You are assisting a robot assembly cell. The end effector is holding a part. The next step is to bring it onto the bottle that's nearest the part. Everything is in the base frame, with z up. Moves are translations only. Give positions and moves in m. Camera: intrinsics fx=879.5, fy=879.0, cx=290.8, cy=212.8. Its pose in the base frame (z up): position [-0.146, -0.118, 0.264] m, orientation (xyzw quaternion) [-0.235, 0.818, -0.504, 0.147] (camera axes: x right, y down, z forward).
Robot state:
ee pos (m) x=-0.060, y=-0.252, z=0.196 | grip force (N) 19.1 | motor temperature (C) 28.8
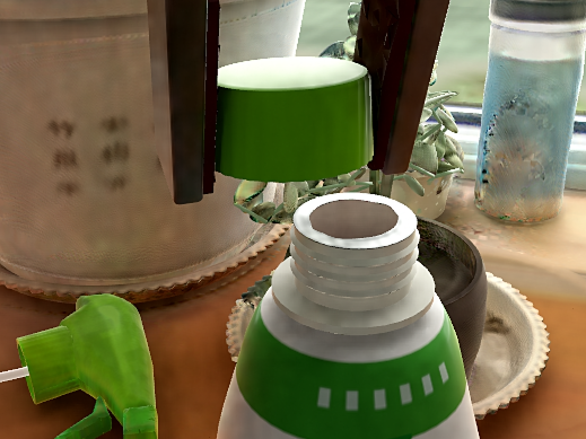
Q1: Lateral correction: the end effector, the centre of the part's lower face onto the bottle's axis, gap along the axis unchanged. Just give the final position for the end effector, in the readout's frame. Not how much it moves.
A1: x=-0.069, y=-0.263, z=0.196
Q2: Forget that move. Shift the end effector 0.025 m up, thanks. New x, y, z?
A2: x=-0.060, y=-0.252, z=0.221
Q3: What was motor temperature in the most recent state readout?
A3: 28.8 C
